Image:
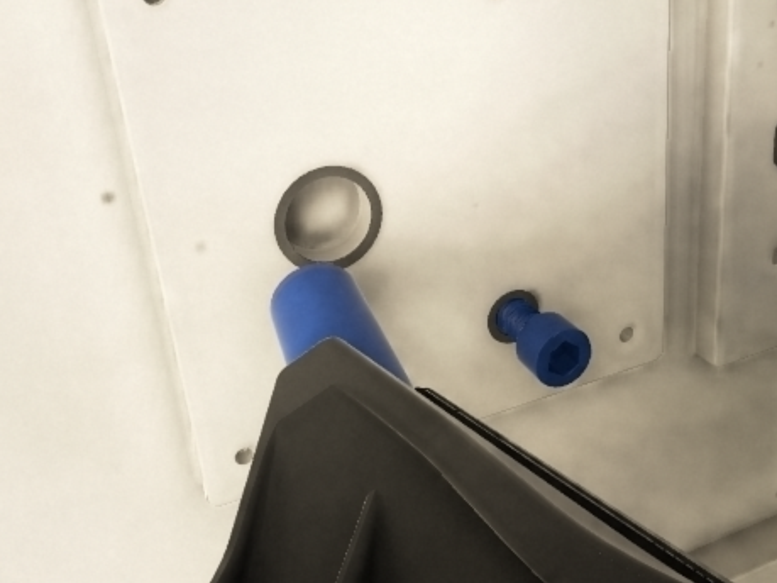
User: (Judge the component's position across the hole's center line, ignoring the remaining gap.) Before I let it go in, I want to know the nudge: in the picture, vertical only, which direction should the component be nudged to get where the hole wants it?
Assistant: Up
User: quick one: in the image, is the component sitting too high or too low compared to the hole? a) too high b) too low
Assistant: b
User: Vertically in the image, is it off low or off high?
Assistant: Low
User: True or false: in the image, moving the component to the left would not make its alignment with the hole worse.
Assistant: False
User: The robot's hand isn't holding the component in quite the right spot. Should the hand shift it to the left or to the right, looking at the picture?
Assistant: It should shift it to the right.
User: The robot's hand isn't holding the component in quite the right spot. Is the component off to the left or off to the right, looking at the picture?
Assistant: It's off to the left.
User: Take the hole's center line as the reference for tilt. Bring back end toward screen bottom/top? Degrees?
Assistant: Toward screen top, 4°
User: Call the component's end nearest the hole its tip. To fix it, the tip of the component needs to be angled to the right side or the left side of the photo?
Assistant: It needs to be angled to the left side.
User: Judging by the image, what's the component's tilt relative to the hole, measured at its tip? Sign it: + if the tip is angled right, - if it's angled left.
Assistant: 4°
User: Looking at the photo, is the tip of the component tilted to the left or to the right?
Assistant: To the right.
